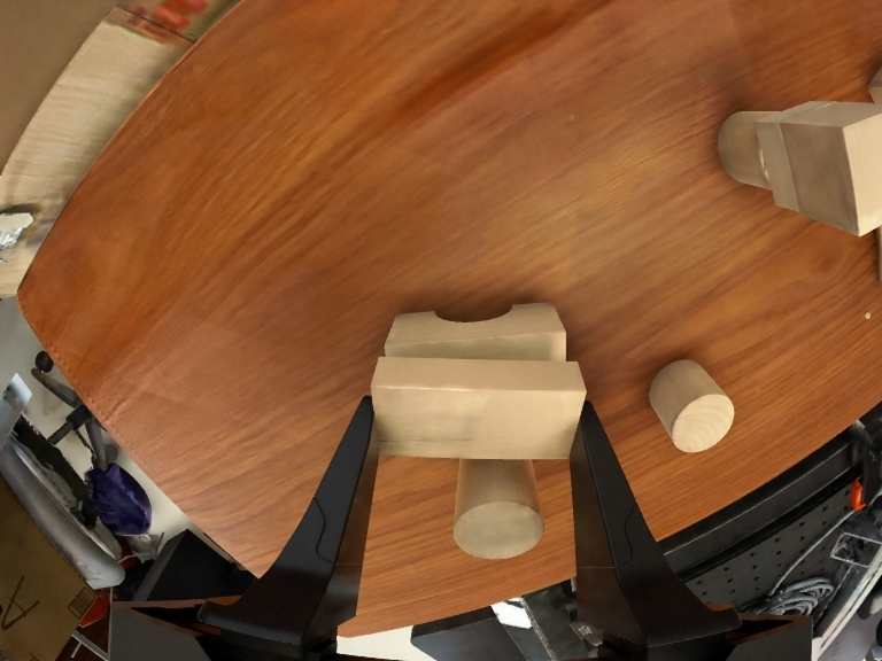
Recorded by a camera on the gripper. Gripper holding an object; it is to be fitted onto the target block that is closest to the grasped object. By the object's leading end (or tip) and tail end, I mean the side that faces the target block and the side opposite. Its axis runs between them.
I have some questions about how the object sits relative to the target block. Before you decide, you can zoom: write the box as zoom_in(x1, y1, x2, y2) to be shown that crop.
zoom_in(310, 220, 690, 600)
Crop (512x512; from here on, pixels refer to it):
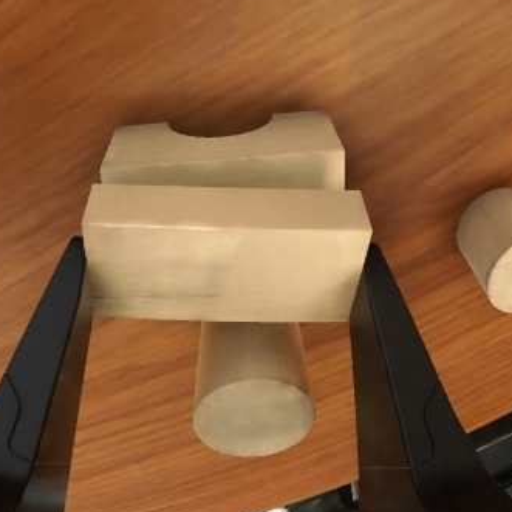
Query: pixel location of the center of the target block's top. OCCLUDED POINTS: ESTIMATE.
(225, 212)
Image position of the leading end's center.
(224, 236)
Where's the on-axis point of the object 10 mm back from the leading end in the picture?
(225, 265)
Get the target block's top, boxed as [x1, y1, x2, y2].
[97, 148, 345, 268]
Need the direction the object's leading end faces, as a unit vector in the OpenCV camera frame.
[0.05, -0.55, 0.83]
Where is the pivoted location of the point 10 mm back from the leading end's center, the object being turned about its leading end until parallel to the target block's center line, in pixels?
(225, 260)
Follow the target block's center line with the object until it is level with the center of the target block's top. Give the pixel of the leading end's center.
(224, 211)
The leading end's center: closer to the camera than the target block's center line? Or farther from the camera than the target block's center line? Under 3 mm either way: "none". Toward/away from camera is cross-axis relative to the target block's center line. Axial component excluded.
none
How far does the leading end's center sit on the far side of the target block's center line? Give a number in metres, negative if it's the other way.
-0.0005
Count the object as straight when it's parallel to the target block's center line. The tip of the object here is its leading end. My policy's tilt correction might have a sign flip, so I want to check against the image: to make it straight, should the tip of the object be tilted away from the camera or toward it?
The tip should be tilted away from the camera.
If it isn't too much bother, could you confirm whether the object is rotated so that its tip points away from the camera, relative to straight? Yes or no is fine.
No
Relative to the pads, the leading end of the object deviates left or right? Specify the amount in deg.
0°
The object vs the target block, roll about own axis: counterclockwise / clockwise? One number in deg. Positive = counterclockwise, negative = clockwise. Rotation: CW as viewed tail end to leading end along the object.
-7
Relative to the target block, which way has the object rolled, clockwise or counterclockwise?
Clockwise
